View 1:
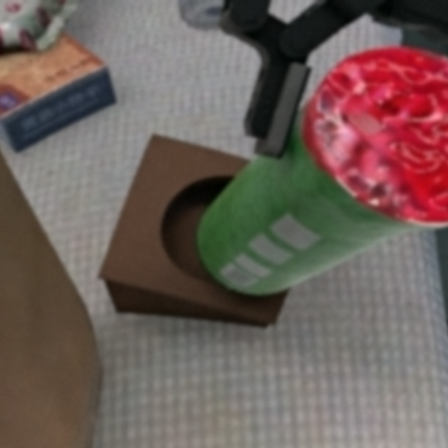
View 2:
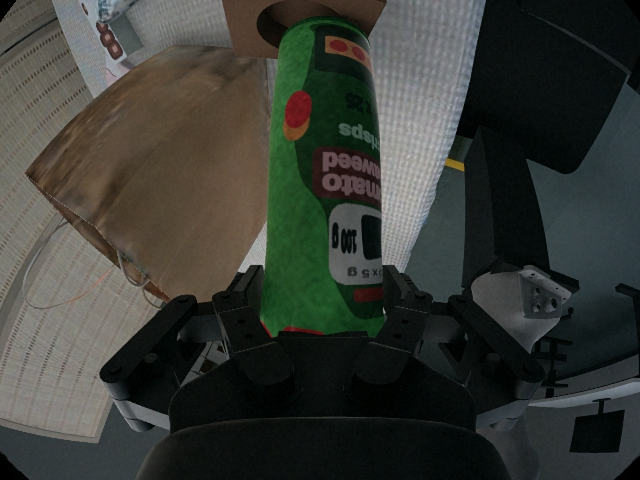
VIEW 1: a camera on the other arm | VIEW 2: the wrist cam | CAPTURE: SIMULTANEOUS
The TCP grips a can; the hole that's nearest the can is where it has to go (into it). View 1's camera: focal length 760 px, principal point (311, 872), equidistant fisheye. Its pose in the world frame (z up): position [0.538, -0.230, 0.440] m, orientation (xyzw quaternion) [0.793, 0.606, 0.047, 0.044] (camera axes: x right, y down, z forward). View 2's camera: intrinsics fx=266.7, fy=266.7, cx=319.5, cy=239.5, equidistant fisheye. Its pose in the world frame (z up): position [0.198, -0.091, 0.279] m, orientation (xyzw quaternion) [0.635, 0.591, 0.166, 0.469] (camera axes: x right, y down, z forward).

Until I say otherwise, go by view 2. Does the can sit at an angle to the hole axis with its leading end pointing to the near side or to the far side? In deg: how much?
far side, 10°
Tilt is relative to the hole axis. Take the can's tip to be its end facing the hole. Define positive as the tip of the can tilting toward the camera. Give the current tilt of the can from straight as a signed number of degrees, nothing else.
-10
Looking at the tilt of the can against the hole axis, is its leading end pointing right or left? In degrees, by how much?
left, 5°
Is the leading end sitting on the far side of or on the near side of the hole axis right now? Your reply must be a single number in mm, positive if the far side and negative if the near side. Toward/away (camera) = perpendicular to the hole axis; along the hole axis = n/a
3.5
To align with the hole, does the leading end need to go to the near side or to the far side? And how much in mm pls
near side, 3.5 mm
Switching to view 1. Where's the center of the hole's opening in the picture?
(222, 229)
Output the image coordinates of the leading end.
(255, 242)
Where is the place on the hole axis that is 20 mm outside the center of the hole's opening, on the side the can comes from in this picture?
(225, 226)
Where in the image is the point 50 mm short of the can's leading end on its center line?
(280, 223)
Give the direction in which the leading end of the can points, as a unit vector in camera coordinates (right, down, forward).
[-0.31, -0.55, 0.78]
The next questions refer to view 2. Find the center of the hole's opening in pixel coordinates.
(302, 30)
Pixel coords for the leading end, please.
(324, 48)
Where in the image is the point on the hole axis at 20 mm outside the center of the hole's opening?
(297, 49)
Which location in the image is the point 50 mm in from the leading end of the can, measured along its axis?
(324, 97)
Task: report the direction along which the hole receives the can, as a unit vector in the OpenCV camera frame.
[0.13, -0.99, -0.05]
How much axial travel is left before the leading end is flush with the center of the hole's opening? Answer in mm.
11.9 mm
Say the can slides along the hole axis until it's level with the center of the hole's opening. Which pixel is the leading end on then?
(326, 37)
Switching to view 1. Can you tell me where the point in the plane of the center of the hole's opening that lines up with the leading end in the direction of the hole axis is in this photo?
(253, 244)
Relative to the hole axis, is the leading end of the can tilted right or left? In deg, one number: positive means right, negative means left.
-8
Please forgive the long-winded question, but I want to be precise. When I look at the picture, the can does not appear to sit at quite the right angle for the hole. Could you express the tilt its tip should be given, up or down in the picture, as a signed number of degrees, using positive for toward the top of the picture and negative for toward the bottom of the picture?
+7°
